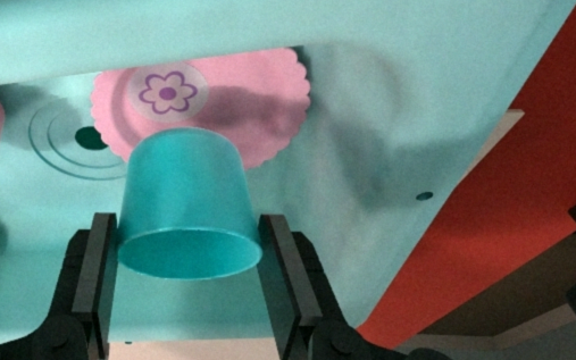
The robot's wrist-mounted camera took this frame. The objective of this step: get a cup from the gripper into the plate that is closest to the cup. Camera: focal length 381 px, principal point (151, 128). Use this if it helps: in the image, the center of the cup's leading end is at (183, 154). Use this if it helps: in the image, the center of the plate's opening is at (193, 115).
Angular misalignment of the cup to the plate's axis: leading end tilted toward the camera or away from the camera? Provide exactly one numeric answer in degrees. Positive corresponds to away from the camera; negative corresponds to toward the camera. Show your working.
If it were straight, the cup would be seen about 49° from end-on
It's seen about 56° from end-on
Its tail end leans 56 - 49 = 7° away from the camera, so its leading end points toward the camera
Answer: -7
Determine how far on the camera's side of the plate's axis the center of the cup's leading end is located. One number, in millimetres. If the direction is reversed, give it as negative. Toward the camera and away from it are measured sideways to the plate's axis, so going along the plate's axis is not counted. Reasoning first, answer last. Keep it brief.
Leading end at (183, 154), plate at (193, 115)
Gap along the axis ≈ 17.8 mm
Pushed straight in, it lands at (182, 122)
Its miss has a component of 6.4 px away from the camera
Scale that way ≈ 1.67 px/mm
Offset = 6.4 / 1.67 = 3.8 mm
Answer: -3.8
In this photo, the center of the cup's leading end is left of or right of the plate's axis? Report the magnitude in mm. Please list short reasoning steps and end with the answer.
Leading end at (183, 154), plate at (193, 115)
Gap along the axis ≈ 17.8 mm
Pushed straight in, it lands at (182, 122)
Its miss has a component of 11.5 px left
Scale that way ≈ 2.35 px/mm
Offset = 11.5 / 2.35 = 4.9 mm
Answer: left, 4.9 mm
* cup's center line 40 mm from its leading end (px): (187, 253)
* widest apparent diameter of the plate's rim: 184 px
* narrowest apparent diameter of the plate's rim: 133 px
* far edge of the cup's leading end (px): (185, 178)
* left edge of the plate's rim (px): (104, 121)
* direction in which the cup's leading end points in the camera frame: [0.02, -0.79, 0.61]
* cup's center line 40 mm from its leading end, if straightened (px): (188, 247)
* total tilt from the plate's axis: 7°
